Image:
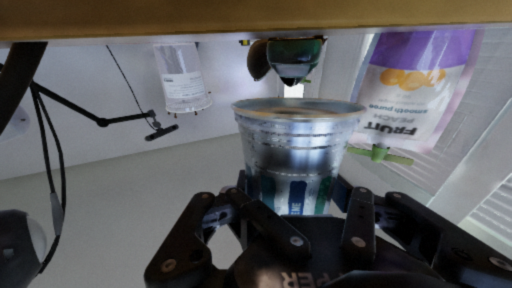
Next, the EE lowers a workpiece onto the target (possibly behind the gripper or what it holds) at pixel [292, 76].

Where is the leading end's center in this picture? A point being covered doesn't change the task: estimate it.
[293, 102]
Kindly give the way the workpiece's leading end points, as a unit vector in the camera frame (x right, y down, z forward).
[0.00, -0.93, -0.36]
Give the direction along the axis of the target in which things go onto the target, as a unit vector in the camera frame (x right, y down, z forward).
[-0.04, -0.85, -0.53]
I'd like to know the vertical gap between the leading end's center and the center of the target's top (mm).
21.2
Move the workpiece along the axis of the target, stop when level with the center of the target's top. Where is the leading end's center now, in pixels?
[296, 73]
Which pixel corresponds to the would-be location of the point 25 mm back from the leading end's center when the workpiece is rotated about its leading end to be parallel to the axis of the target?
[291, 131]
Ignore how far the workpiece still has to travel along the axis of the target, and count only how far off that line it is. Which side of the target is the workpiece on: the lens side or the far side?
the far side
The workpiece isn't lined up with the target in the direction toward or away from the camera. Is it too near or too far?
Too far
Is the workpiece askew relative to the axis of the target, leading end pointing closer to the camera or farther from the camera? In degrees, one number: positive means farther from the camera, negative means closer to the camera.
11
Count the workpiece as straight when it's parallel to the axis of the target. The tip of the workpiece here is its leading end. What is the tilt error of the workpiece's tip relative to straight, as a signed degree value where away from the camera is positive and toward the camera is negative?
+11°
